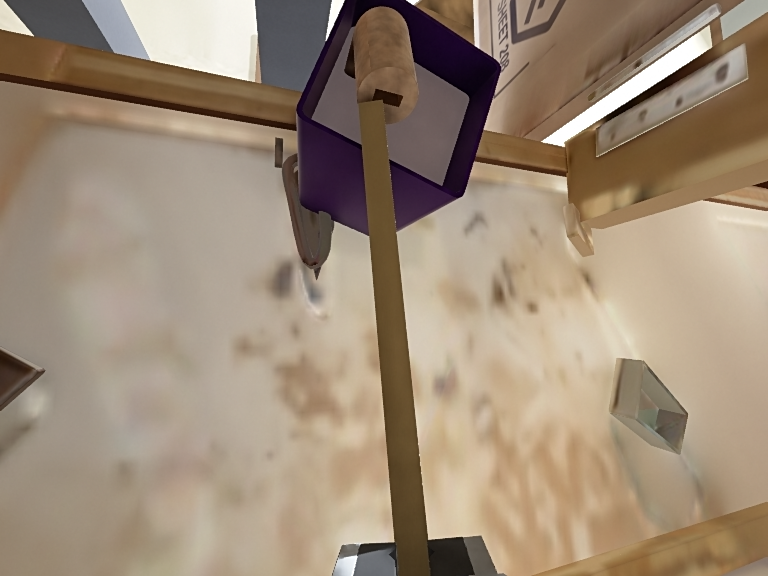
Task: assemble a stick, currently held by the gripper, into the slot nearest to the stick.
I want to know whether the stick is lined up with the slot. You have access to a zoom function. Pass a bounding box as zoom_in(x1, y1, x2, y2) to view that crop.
zoom_in(320, 70, 430, 180)
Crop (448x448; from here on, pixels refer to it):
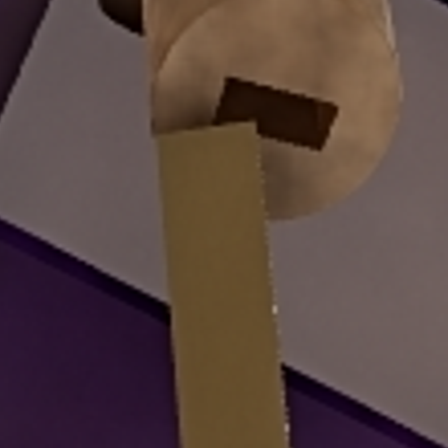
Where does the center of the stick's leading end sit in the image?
[207, 140]
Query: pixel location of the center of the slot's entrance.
[276, 114]
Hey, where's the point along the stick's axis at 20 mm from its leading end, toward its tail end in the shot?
[225, 334]
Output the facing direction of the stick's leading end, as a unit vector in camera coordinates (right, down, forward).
[-0.09, -0.97, 0.23]
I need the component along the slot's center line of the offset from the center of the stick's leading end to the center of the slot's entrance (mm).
2.4 mm
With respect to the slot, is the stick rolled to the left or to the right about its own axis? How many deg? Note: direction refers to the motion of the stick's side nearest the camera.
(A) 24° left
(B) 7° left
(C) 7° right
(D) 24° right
A
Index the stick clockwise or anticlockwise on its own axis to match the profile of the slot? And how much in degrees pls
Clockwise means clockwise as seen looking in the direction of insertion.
Clockwise, 24°
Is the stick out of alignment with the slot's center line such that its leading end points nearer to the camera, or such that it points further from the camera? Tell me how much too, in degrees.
Nearer, 10°
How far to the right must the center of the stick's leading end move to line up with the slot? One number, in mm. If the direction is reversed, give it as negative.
6.4
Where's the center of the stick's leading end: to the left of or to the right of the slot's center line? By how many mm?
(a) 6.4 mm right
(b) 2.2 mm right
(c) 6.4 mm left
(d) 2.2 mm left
c
